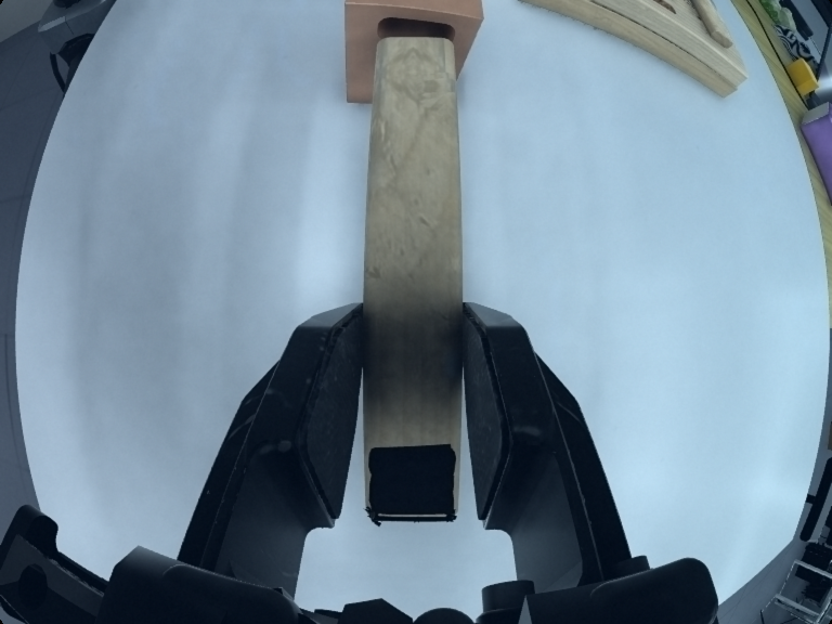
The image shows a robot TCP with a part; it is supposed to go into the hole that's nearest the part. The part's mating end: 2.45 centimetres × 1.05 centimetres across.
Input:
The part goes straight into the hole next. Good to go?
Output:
Not yet. Roll the part 8° clockwise, as seen from its tail end. Then push it straight in.
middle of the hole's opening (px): x=416, y=32
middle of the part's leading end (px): x=415, y=46
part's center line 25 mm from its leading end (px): x=414, y=103
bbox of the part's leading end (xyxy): [377, 35, 453, 57]
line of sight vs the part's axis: 44°
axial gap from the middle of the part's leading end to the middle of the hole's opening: 7.7 mm
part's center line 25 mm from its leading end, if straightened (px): x=413, y=103
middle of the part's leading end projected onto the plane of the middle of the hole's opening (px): x=416, y=31
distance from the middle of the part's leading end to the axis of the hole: 0.2 mm
